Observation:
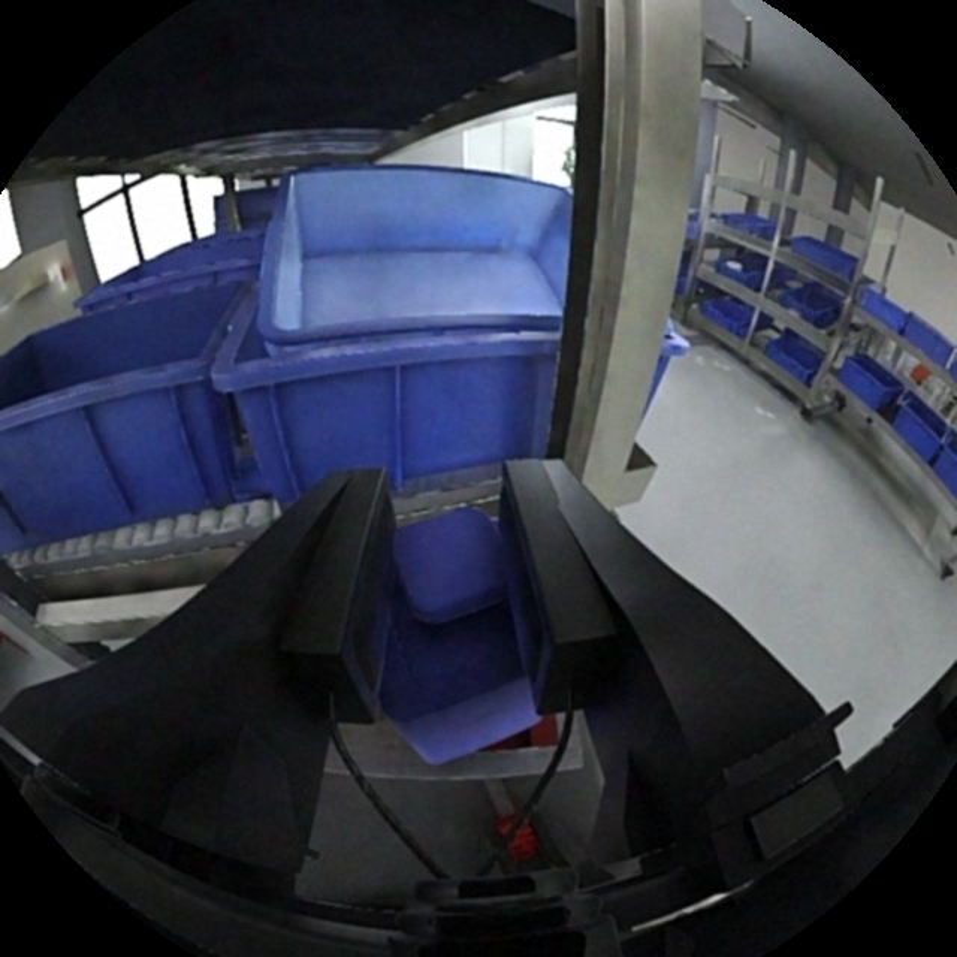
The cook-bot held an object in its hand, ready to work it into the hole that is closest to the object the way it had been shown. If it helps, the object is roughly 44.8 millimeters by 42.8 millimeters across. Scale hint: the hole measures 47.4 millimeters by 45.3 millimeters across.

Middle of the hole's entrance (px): [490, 694]
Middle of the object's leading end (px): [464, 695]
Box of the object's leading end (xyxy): [389, 629, 545, 768]
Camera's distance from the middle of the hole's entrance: 15.3 cm
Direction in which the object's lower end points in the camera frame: [0.00, 0.76, 0.64]
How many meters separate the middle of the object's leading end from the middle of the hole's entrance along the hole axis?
Unclear when looking along the axis: probably 0.0000 to 0.0160 m. A side view would help.
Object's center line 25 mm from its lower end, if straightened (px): [461, 679]
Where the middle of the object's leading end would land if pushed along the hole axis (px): [464, 697]
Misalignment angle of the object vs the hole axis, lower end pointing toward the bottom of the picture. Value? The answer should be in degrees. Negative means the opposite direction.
+5
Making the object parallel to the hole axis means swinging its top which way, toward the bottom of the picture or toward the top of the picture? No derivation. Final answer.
Down
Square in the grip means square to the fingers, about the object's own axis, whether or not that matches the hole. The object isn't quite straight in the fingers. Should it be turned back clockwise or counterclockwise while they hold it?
It should be turned back clockwise, 20 degrees.
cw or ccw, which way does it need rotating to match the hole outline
cw
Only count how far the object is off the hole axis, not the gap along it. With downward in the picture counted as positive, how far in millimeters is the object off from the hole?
+1.3 mm
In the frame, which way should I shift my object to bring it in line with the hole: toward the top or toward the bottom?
top
